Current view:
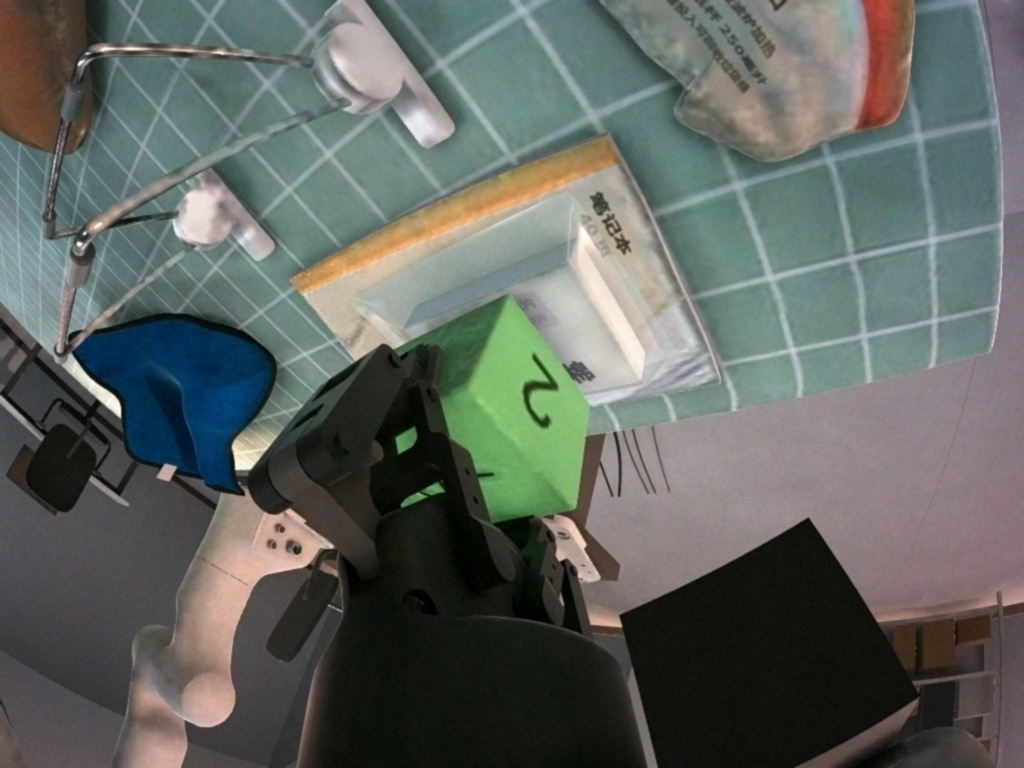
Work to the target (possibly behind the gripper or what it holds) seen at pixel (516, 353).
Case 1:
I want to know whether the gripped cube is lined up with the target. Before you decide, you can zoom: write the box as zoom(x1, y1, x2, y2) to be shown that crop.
zoom(330, 120, 820, 610)
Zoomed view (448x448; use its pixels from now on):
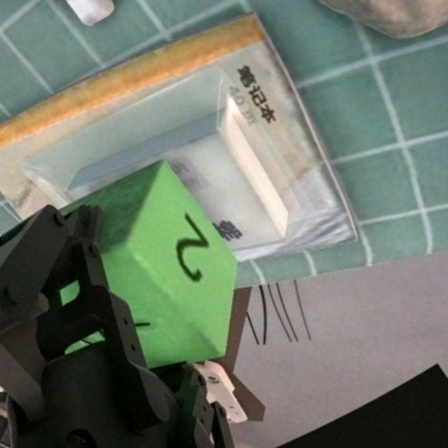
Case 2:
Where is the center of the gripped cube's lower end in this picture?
[144, 234]
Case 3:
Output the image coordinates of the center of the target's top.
[170, 213]
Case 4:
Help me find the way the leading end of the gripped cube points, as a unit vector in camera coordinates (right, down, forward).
[0.20, -0.61, 0.77]
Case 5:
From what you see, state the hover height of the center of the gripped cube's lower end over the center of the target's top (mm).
15.0 mm
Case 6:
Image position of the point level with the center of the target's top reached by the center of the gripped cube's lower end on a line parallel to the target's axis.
[153, 213]
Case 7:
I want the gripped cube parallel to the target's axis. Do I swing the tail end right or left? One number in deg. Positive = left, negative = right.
1
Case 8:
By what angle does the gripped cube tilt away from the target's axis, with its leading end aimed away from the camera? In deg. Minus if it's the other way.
14
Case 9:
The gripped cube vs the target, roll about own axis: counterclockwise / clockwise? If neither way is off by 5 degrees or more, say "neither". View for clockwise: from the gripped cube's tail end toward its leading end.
neither
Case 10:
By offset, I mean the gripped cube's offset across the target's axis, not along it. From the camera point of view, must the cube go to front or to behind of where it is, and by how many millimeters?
To front, 6.1 mm
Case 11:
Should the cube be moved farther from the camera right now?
No
